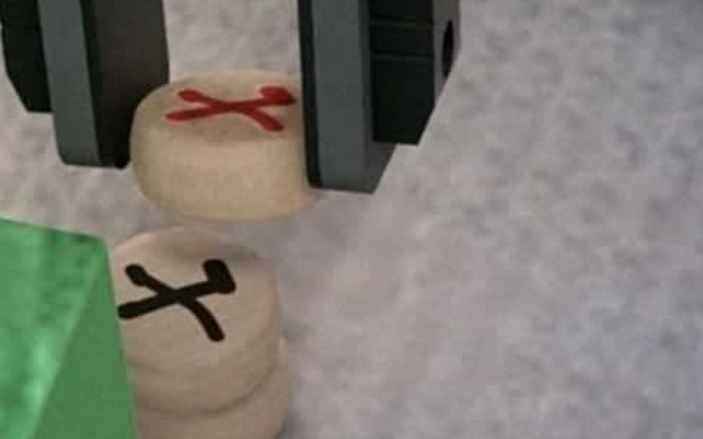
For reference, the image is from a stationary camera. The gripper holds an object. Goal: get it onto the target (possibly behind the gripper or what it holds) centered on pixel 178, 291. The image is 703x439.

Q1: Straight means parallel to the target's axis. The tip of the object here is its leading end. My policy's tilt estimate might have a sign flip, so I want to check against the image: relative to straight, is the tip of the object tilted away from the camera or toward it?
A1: The tip is tilted toward the camera.
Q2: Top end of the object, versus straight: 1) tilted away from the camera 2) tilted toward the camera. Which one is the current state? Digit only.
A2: 1
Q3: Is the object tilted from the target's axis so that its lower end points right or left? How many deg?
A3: left, 1.5°
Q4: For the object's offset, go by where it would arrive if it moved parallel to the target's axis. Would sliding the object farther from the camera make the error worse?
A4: Yes
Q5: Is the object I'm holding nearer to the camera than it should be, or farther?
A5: It's farther than it should be.
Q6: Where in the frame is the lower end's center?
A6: (238, 183)
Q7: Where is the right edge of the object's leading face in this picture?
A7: (339, 178)
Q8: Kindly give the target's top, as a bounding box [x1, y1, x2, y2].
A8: [83, 222, 275, 364]
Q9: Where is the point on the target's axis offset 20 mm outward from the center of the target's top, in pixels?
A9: (167, 175)
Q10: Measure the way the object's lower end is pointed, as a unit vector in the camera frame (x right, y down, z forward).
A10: [0.08, 0.93, 0.36]
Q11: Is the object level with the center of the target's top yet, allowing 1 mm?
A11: no
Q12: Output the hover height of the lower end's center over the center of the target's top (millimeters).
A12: 16.1 mm
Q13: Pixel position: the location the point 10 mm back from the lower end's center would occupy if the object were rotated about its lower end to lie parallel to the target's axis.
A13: (234, 122)
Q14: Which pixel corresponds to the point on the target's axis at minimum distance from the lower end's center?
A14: (170, 198)
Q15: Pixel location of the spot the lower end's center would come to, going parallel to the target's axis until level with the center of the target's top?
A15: (243, 277)
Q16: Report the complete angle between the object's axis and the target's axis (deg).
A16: 20.4°
